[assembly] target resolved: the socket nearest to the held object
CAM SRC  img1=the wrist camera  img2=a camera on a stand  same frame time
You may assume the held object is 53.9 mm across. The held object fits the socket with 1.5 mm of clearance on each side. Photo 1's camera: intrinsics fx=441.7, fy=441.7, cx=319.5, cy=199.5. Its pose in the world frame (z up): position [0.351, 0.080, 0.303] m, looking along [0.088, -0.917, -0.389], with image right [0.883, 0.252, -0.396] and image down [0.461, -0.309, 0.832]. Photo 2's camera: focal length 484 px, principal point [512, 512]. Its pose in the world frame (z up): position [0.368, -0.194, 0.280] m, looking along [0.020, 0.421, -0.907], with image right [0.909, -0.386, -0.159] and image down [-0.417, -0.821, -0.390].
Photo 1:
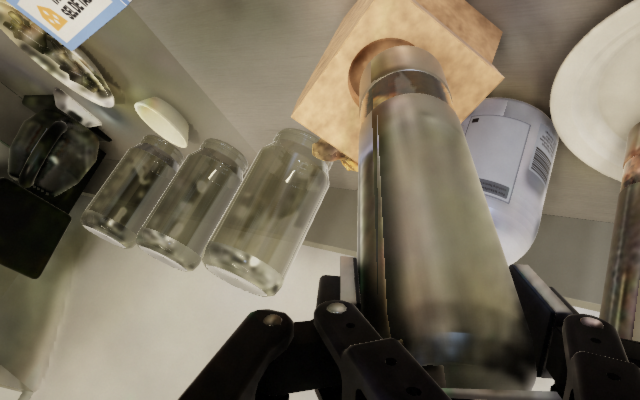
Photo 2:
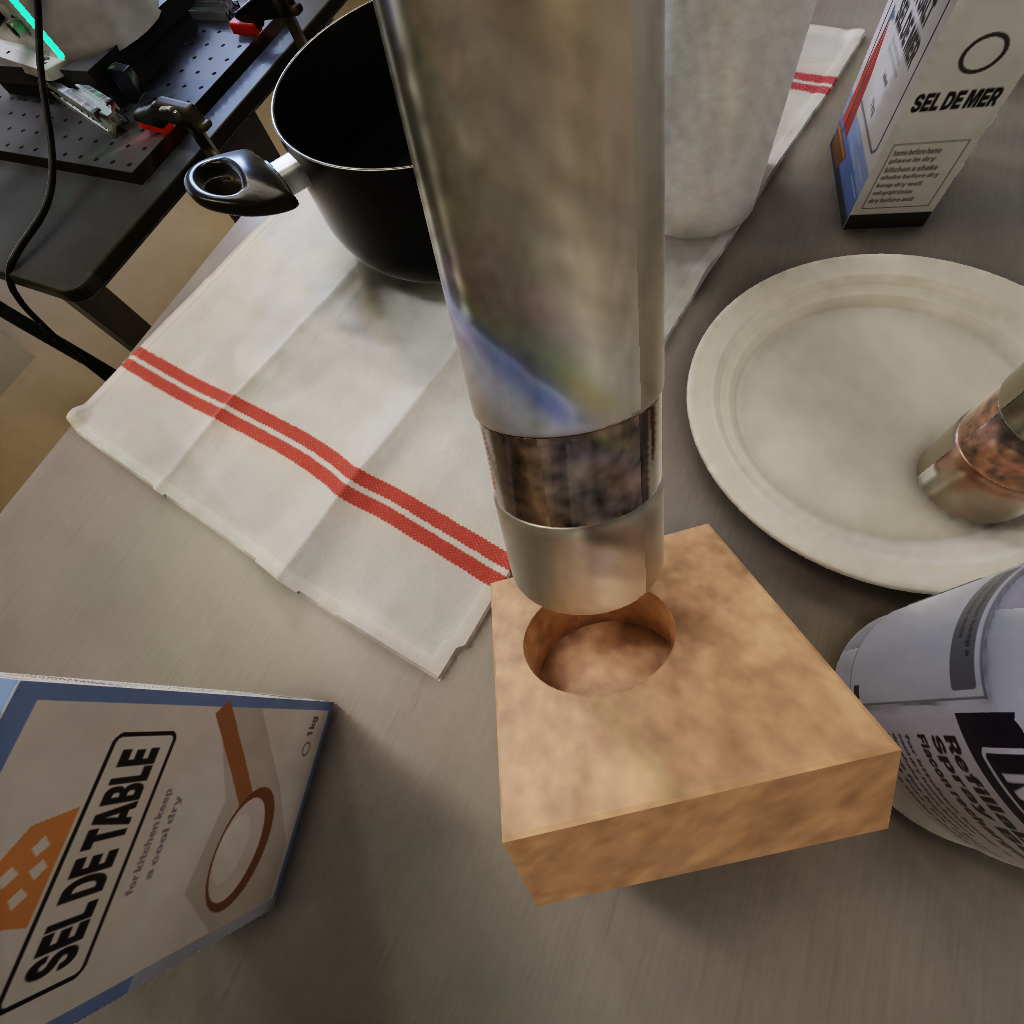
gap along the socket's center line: 27.3 mm
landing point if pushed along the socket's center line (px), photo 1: [398, 74]

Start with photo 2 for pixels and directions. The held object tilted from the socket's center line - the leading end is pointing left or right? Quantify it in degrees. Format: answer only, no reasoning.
6 deg left

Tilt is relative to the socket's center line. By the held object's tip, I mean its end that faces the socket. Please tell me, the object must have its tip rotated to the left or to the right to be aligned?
To the right.
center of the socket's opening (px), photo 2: [596, 631]
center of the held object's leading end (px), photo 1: [401, 85]

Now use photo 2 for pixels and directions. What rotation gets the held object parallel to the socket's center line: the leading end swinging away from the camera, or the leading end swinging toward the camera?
toward

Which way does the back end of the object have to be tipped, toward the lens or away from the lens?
Away from the lens
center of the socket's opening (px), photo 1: [388, 80]
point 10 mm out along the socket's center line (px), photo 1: [388, 84]
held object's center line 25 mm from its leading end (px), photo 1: [404, 104]
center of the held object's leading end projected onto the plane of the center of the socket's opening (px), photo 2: [600, 616]

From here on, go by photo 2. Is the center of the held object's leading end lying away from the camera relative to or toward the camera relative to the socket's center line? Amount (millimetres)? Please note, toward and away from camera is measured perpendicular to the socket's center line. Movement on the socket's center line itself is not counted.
7.7 mm away
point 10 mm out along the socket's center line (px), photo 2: [591, 611]
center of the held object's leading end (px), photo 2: [585, 560]

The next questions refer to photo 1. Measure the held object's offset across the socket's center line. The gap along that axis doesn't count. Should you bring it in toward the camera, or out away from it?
Out away from it
